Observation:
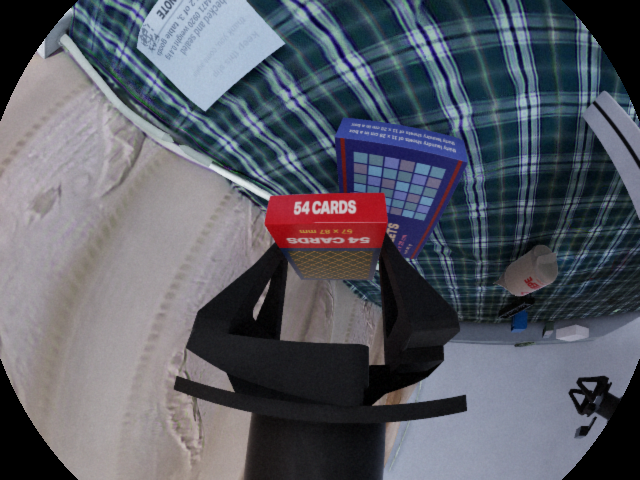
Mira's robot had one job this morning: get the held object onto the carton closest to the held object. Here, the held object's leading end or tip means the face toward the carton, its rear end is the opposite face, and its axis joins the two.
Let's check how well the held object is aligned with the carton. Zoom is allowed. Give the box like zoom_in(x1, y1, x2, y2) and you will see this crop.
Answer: zoom_in(180, 90, 550, 460)
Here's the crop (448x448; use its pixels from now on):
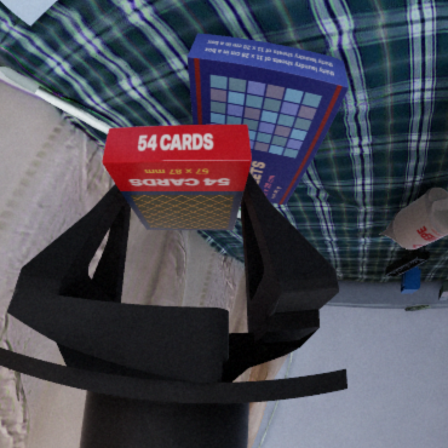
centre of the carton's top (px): [252, 151]
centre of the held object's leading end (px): [185, 175]
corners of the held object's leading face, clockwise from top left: [107, 127], [248, 123], [232, 205], [147, 205]
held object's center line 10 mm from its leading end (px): [184, 191]
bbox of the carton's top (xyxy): [185, 56, 350, 206]
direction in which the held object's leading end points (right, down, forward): [0.05, -0.90, 0.44]
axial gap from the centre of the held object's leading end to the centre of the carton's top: 19.0 mm
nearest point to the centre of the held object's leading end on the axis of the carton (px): [246, 182]
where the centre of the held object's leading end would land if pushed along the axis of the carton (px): [193, 147]
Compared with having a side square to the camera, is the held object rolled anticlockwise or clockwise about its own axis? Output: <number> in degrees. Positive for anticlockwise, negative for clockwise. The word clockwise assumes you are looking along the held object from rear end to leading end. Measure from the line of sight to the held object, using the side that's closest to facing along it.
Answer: 5
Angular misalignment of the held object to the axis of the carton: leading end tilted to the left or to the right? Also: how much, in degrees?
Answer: 14° left
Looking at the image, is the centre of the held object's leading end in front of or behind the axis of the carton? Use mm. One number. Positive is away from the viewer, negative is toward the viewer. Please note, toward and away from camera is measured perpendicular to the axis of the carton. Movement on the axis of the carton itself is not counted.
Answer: 9.8
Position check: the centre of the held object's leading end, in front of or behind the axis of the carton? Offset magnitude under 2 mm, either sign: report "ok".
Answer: behind
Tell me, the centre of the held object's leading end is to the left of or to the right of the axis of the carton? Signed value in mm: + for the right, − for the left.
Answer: -32.6
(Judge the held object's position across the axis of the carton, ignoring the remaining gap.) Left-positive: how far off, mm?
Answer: 32.6 mm
